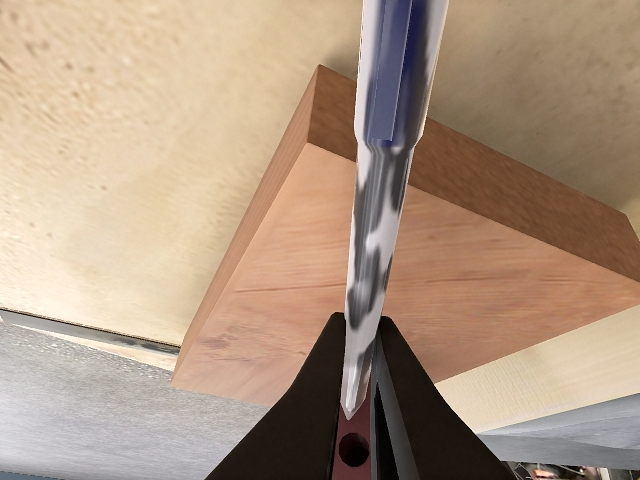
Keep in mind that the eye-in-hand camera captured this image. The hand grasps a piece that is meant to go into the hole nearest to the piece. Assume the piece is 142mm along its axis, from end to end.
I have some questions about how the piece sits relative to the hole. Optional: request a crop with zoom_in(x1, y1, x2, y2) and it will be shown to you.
zoom_in(280, 320, 440, 480)
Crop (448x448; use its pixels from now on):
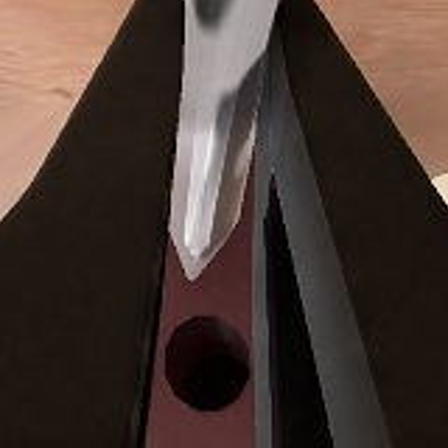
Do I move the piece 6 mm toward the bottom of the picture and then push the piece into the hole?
No. Tilt the piece's rear end 9 deg left and 11 deg toward the bottom of the picture, pivoting on its leading end. Then make that move, and slide it straight in.
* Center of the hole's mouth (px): x=206, y=361
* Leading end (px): x=191, y=276
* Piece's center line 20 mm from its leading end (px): x=203, y=188
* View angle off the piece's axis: 24 deg
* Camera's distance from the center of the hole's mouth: 15.1 cm
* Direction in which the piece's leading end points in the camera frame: [-0.01, 0.75, 0.66]
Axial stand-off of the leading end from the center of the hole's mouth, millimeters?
Unclear from nearly end-on: probably 7 to 23 mm. A side view would settle it.
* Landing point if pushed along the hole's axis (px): x=202, y=307
